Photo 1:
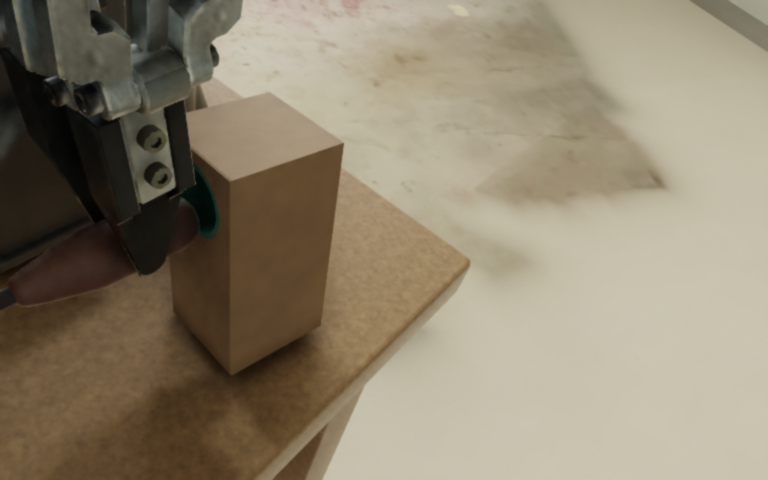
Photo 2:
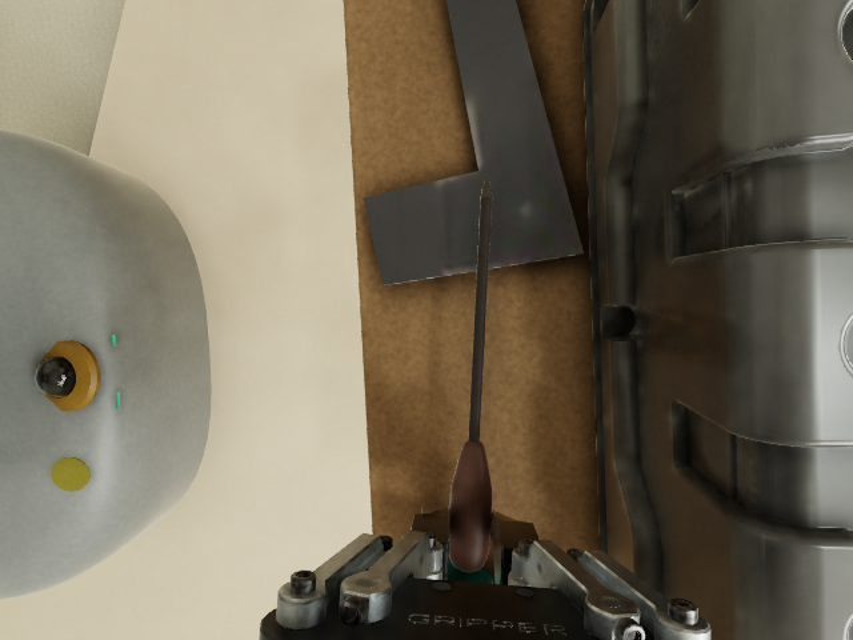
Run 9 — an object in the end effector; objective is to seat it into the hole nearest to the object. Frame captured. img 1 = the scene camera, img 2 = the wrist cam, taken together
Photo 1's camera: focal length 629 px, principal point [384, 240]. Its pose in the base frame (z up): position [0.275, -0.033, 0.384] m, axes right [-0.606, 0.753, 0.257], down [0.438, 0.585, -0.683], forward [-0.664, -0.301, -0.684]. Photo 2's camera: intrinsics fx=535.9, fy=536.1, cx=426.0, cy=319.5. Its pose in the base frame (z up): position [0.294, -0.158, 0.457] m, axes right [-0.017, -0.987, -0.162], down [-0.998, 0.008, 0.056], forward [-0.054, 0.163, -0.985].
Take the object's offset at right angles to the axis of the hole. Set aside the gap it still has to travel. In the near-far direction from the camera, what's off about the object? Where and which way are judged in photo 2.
It's too far from the camera.
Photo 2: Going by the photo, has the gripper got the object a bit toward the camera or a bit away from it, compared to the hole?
A bit away from the camera, 6 mm.
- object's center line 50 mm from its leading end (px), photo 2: [473, 445]
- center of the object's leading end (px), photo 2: [467, 566]
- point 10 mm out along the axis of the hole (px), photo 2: [468, 553]
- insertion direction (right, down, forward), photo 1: [0.71, -0.35, 0.61]
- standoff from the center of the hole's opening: 2 mm
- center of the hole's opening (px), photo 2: [465, 577]
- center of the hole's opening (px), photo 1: [195, 198]
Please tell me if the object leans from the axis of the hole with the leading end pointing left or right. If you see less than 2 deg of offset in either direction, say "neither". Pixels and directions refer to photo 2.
right
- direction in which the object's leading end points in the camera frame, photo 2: [-0.05, 1.00, 0.05]
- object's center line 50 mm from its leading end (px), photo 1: [19, 291]
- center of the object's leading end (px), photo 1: [189, 215]
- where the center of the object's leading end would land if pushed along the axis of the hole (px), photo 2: [466, 569]
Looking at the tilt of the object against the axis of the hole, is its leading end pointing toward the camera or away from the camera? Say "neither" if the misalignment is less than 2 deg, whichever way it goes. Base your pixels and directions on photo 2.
neither
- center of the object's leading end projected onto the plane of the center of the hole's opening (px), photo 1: [194, 213]
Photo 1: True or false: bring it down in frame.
False
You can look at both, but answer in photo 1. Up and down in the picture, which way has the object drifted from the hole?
Down
